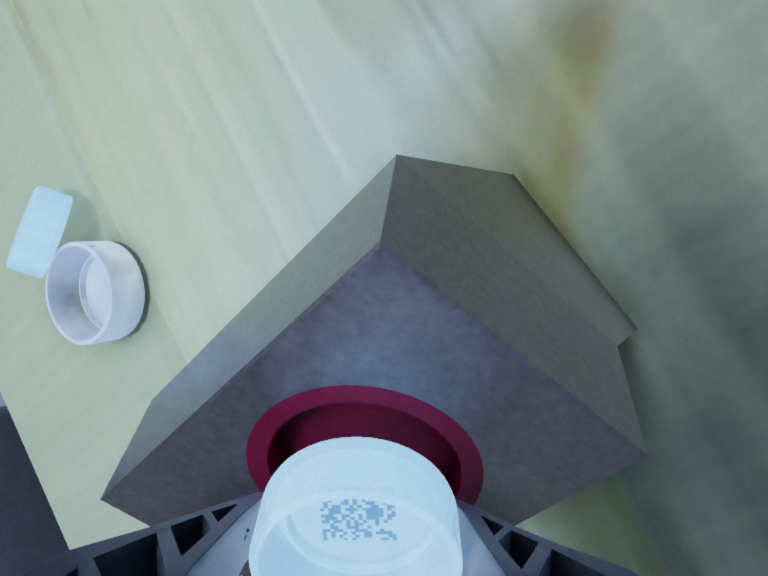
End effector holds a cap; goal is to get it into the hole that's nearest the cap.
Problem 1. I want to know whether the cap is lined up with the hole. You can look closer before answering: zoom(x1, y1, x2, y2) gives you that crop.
zoom(190, 226, 540, 576)
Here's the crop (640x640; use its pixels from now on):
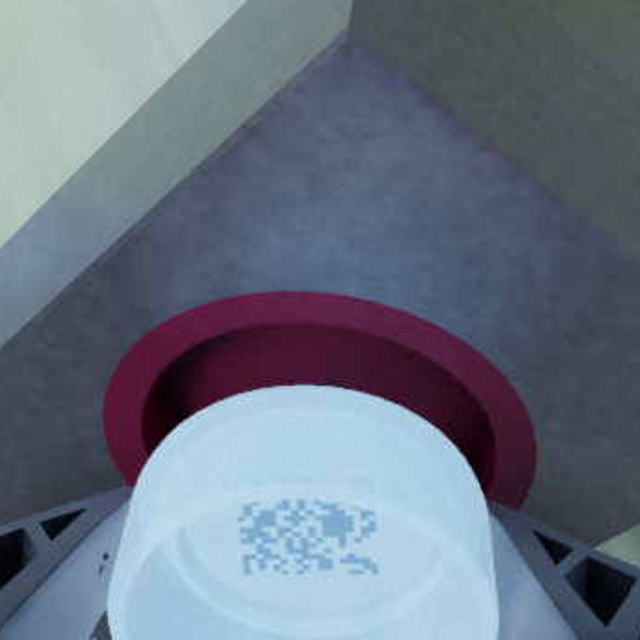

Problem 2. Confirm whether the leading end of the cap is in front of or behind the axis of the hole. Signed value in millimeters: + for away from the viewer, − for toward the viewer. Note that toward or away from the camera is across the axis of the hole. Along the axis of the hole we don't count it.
-4.8

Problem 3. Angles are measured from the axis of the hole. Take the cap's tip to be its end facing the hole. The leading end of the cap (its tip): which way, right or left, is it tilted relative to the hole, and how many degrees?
Left, 3°

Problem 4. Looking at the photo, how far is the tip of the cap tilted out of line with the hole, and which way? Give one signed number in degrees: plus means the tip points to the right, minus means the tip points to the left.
-3°

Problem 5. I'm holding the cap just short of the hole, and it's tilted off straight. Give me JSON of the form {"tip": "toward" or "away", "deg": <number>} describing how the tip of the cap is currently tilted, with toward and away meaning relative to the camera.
{"tip": "away", "deg": 7}

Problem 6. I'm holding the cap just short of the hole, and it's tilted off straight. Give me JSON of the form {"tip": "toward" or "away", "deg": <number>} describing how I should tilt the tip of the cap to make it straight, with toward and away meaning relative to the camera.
{"tip": "toward", "deg": 7}
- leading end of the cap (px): (310, 512)
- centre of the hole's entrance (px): (317, 449)
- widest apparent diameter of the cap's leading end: 349 px
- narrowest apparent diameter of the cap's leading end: 251 px
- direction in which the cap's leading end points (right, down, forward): [0.02, -0.48, 0.88]
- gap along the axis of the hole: 11.0 mm
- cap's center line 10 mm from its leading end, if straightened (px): (295, 611)
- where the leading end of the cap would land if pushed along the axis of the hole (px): (324, 419)
